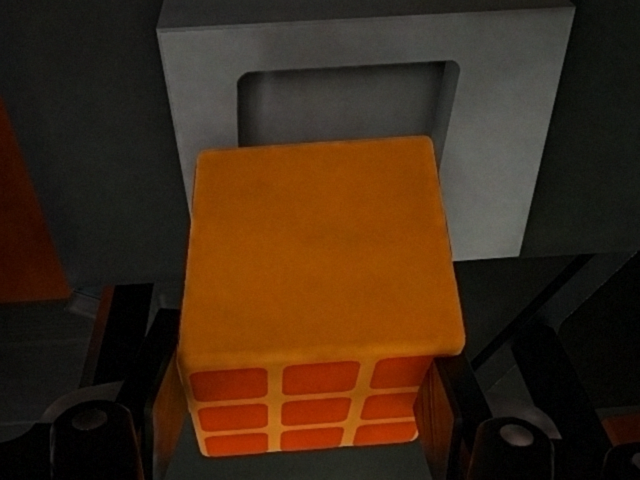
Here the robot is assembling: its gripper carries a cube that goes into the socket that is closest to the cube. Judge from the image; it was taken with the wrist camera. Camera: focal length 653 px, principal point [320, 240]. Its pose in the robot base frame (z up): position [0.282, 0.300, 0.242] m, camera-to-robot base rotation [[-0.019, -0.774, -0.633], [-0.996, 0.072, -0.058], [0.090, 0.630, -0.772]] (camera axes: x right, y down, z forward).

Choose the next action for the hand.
Tilt the cube's back end 3 deg to the right and 14 deg toward the viewer, pivoting on its leading end. Shift the cube 10.9 mm to the right and 4.4 mm toward the viewer. Then push it straight in.

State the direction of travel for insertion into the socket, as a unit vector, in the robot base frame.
[0.00, 0.00, -1.00]

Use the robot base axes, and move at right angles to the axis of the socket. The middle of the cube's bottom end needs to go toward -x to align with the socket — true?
no

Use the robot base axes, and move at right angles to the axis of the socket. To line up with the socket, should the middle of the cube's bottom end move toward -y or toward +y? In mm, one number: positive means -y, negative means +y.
10.2

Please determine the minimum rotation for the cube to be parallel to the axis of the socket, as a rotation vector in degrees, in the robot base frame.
[1, 15, 0]

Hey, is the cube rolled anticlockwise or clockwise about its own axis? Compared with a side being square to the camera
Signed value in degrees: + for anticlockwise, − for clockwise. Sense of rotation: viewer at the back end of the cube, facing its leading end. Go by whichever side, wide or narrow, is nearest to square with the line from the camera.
-1

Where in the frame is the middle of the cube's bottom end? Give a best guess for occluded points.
[309, 209]

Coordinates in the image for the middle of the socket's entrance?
[341, 160]

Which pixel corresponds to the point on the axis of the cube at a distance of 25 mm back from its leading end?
[315, 288]

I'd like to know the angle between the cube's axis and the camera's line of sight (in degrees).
51

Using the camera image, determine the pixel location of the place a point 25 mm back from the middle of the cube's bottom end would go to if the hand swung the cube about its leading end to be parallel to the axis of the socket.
[317, 271]

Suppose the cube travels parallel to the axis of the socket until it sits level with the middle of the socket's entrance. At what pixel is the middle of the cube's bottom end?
[305, 179]
